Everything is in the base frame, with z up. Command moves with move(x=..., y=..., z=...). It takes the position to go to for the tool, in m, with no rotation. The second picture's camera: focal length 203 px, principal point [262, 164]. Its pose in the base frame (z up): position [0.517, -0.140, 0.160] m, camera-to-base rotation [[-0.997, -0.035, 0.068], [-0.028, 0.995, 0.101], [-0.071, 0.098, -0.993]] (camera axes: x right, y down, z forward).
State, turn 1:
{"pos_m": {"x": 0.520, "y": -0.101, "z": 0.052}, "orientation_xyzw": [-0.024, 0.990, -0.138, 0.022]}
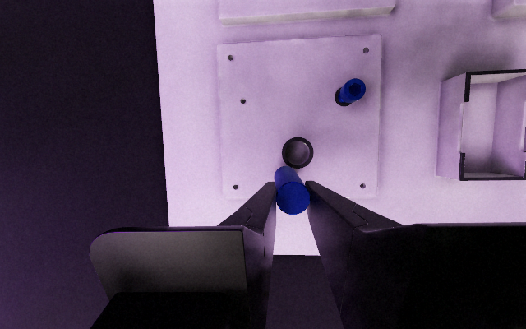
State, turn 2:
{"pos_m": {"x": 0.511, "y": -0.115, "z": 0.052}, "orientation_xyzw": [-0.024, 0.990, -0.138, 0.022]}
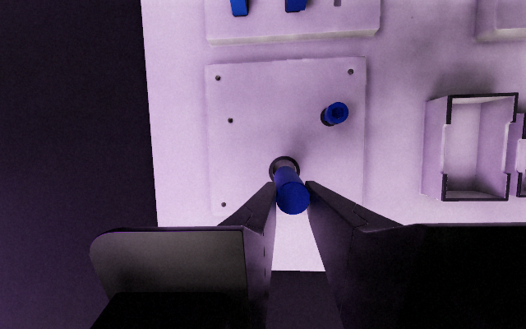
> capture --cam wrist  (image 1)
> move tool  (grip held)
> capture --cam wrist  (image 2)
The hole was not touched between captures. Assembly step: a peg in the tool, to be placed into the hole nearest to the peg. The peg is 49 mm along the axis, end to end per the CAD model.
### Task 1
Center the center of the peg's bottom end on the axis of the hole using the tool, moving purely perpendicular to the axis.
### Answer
move(x=0.512, y=-0.119, z=0.052)
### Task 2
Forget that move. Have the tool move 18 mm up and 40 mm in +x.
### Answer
move(x=0.551, y=-0.115, z=0.070)
